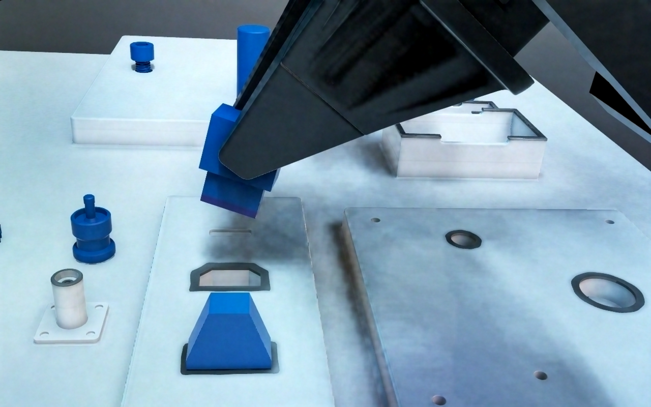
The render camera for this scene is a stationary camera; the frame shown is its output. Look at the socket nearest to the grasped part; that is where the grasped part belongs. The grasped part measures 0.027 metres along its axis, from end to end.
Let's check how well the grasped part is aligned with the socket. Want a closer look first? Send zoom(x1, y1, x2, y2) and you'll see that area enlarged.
zoom(130, 140, 290, 300)
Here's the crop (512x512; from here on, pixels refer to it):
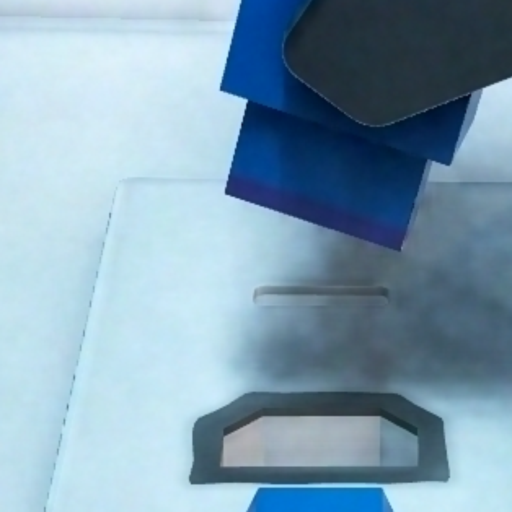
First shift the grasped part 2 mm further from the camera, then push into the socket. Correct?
Not yet. That move goes the wrong way. Tilt the grasped part's top 13 deg to the left, pivoting on its leading end. Move the grasped part 2 mm nearer to the camera. Then push it straight in.
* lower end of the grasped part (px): (322, 205)
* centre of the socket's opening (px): (321, 436)
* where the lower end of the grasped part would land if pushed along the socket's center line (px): (321, 424)
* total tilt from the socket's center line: 13 deg
